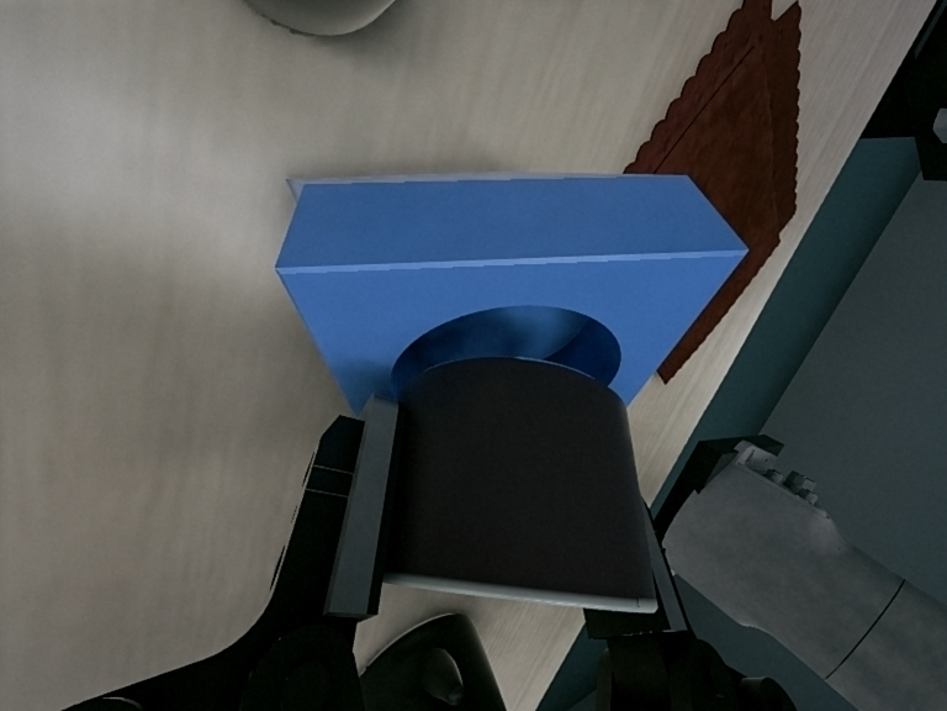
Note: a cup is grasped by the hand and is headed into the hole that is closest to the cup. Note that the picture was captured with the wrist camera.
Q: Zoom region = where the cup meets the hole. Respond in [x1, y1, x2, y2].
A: [300, 220, 750, 670]
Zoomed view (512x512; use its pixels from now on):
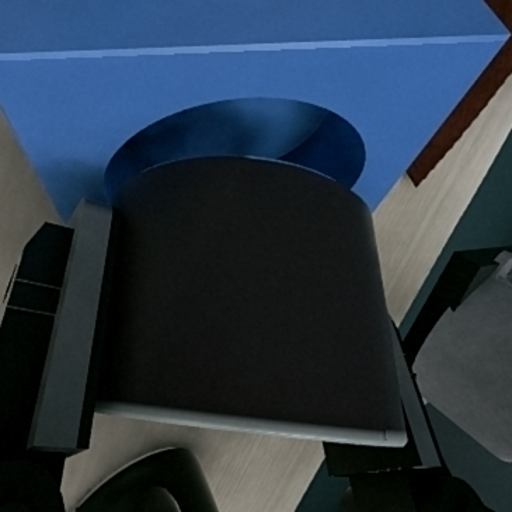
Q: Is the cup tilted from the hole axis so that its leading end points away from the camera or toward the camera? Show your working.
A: If it were straight, the cup would be seen about 63° from end-on
It's seen about 67° from end-on
Its tail end leans 67 - 63 = 4° away from the camera, so its leading end points toward the camera
Answer: toward
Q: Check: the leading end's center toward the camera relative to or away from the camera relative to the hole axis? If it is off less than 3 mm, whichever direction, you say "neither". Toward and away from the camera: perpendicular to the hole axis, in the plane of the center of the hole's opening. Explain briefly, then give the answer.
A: Leading end at (236, 214), hole at (233, 187)
Gap along the axis ≈ 7.3 mm
Pushed straight in, it lands at (232, 187)
Its miss has a component of 0.0 px away from the camera
Scale that way ≈ 2.13 px/mm
Offset = 0.0 / 2.13 = 0.0 mm
Answer: neither
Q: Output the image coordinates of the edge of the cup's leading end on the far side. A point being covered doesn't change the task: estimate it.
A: (243, 253)
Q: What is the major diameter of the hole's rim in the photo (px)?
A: 265 px
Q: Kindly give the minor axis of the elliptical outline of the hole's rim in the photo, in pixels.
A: 140 px
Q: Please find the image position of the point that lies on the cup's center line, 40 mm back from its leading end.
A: (225, 421)
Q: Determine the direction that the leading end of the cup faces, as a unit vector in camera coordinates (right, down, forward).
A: [0.10, -0.85, 0.52]
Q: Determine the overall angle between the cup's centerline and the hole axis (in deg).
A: 11°
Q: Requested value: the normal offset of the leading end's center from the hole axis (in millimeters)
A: 0.5 mm
